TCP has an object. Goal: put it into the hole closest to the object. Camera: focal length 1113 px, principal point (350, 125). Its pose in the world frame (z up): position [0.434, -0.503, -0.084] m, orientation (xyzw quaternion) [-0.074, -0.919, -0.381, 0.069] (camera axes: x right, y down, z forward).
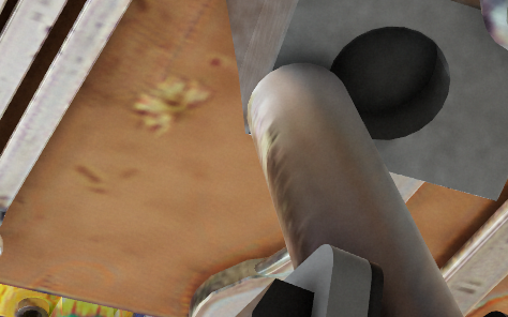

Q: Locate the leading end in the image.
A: (299, 112)
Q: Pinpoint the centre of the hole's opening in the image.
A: (388, 84)
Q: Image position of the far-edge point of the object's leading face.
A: (314, 157)
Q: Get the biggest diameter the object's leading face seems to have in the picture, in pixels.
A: 105 px
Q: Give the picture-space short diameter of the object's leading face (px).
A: 96 px
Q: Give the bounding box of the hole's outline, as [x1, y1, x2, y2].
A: [326, 26, 450, 140]
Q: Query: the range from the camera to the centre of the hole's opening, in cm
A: 21.1 cm
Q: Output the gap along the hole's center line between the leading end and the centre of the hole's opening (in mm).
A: 2 mm
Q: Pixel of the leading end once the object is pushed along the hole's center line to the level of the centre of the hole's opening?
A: (298, 108)
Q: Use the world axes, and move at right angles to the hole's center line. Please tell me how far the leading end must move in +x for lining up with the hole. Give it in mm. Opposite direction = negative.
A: -18
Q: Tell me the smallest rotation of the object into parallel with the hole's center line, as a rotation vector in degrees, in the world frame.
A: [-4, 4, 1]
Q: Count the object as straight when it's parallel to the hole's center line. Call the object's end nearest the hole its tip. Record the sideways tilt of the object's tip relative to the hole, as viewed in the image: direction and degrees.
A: Left, 4°
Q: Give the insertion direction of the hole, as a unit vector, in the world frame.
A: [-0.01, 0.30, -0.96]
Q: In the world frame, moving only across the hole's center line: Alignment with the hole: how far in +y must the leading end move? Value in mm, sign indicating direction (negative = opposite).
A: -2
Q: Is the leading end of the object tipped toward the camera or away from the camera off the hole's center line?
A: away
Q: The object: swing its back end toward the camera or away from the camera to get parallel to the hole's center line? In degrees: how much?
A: away, 3°
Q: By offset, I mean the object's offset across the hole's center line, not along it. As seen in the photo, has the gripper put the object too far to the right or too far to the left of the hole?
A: It has put it too far to the left.
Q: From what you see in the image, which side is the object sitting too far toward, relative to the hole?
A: The left
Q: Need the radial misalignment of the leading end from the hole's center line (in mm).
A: 18 mm
